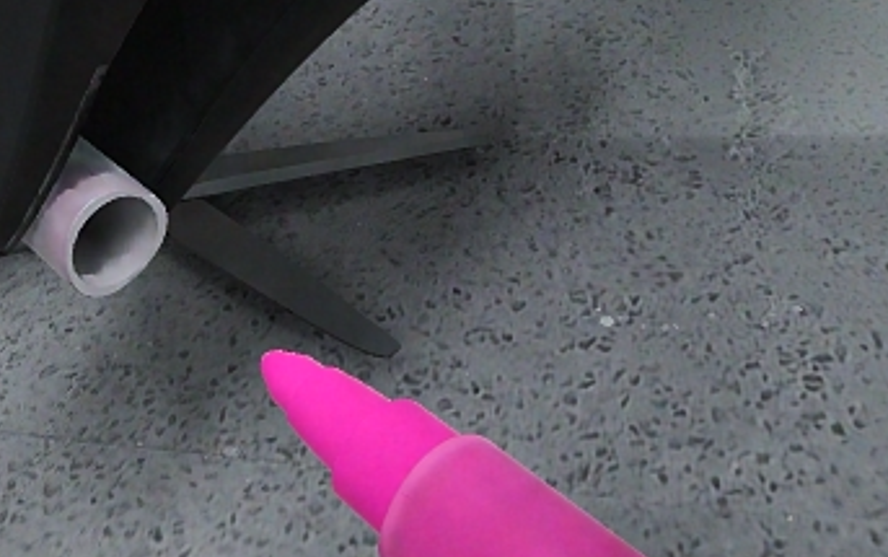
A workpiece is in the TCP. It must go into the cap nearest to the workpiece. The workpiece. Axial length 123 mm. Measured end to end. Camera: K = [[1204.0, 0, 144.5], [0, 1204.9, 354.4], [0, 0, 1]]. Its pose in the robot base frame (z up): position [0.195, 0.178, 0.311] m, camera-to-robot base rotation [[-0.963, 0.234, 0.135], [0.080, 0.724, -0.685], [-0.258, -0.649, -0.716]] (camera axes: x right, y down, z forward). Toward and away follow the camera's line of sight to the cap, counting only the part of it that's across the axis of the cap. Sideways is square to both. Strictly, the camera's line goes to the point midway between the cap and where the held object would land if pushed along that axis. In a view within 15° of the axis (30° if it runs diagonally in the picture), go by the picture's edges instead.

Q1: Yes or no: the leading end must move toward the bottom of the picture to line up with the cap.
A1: yes
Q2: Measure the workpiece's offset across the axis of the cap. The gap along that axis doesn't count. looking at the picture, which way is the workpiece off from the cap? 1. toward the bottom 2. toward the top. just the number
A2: 2
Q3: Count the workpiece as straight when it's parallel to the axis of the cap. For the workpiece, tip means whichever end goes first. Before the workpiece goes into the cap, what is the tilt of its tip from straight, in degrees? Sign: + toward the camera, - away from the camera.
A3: -2°
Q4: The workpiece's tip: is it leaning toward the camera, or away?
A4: away
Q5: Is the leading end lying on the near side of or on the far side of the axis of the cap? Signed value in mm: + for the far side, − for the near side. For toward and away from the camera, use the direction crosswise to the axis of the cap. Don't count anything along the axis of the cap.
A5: -3
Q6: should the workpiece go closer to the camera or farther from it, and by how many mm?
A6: farther from the camera, 3 mm
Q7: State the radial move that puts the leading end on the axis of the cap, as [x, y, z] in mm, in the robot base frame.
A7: [0.0, -0.1, -3.2]
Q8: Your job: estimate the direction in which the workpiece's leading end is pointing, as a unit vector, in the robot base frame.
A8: [0.50, -0.86, 0.01]
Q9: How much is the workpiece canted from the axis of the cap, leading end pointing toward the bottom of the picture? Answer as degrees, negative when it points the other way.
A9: 1
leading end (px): (265, 357)
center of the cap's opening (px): (115, 242)
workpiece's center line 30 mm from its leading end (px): (478, 533)
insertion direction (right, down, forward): [-0.57, -0.53, 0.63]
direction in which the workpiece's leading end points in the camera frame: [-0.56, -0.51, 0.66]
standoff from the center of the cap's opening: 30 mm
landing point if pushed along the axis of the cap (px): (108, 223)
